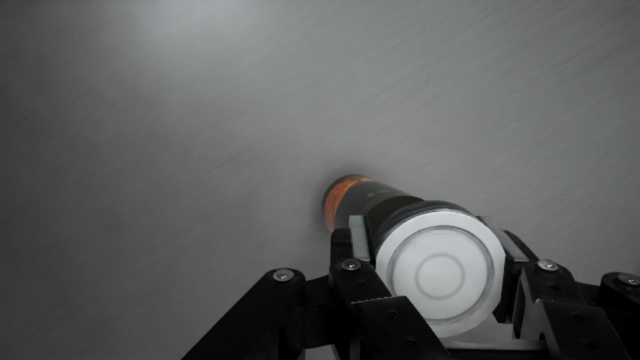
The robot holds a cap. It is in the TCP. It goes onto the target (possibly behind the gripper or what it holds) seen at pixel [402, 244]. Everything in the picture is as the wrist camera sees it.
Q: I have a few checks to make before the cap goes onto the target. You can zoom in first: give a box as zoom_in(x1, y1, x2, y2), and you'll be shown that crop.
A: zoom_in(300, 130, 520, 350)
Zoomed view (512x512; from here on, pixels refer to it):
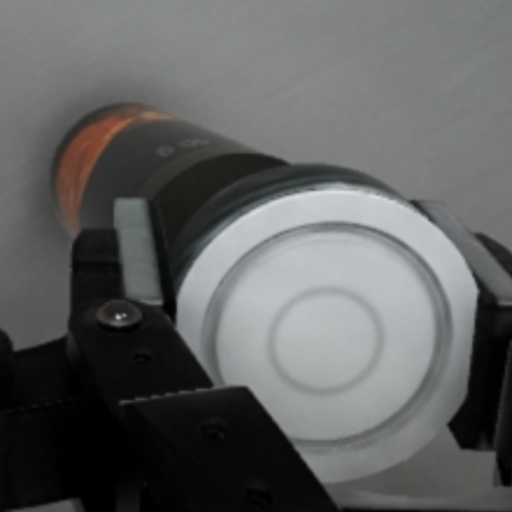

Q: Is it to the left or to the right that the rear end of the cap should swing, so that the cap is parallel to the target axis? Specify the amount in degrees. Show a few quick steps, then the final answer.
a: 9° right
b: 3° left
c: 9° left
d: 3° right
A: Leading end at (302, 303)
10 mm back along its center line: (320, 332)
If it were straight, that would be at (332, 325)
The difference has a component of 11.1 px to the left
At about 7.28 px/mm, that's 11.1 / 7.28 = 1.5 mm
Its rear end leans asin(1.5 / 10) = 9° that way, so its leading end points to the right
Answer: a

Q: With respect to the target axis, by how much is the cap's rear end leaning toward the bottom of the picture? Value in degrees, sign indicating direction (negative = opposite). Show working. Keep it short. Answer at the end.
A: Leading end at (302, 303)
10 mm back along its center line: (320, 332)
If it were straight, that would be at (332, 325)
The difference has a component of 7.2 px toward the bottom of the picture
At about 7.43 px/mm, that's 7.2 / 7.43 = 1.0 mm
Its rear end leans asin(1.0 / 10) = 6° that way, so its leading end points toward the top of the picture
Answer: +6

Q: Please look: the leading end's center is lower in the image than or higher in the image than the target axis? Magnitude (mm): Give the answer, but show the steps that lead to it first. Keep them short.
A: Leading end at (302, 303), target at (238, 265)
Gap along the axis ≈ 37.1 mm
Pushed straight on, it lands at (218, 240)
Its miss has a component of 26.2 px toward the top of the picture
Scale that way ≈ 5.58 px/mm
Offset = 26.2 / 5.58 = 4.7 mm
Answer: Higher, 4.7 mm

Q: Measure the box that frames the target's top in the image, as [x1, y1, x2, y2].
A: [127, 153, 345, 375]

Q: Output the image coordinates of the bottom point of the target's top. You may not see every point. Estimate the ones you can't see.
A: (236, 377)

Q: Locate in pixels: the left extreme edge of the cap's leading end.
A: (157, 300)

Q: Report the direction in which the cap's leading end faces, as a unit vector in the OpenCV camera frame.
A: [0.00, -0.22, 0.98]
